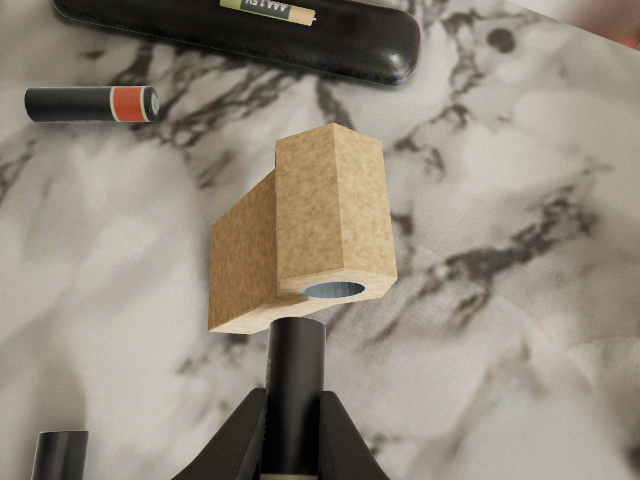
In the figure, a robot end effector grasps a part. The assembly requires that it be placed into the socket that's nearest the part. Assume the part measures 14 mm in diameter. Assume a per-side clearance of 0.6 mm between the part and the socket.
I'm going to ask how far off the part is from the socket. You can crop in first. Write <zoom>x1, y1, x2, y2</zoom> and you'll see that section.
<zoom>110, 140, 450, 480</zoom>
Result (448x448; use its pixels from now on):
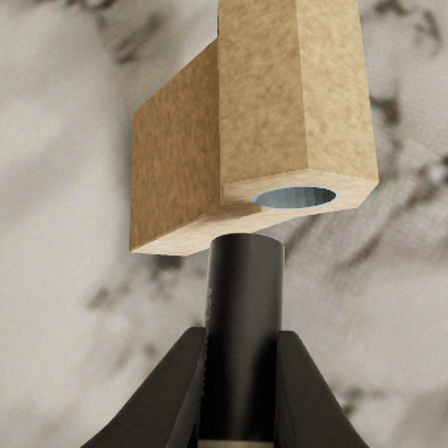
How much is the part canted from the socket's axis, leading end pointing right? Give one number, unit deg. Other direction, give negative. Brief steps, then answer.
Leading end at [247, 243]
30 mm back along its center line: [237, 418]
If it were straight, that would be at [253, 418]
The difference has a component of 14.9 px left
At about 5.96 px/mm, that's 14.9 / 5.96 = 2.5 mm
Its back end leans asin(2.5 / 30) = 5° that way, so its leading end points right
So: 5
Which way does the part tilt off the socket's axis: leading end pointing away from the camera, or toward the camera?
Away
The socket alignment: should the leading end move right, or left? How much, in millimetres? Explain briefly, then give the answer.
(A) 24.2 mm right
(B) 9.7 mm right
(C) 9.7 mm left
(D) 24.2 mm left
Leading end at [247, 243], socket at [296, 198]
Gap along the axis ≈ 7.8 mm
Pushed straight in, it lands at [245, 203]
Its miss has a component of 50.3 px left
Scale that way ≈ 5.21 px/mm
Offset = 50.3 / 5.21 = 9.7 mm
So: B
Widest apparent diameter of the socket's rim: 81 px
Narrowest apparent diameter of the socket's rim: 21 px
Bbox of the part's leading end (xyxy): [210, 231, 284, 254]
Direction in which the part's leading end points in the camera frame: [0.03, -0.89, 0.46]
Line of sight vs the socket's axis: 75°
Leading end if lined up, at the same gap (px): [298, 238]
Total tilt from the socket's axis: 8°
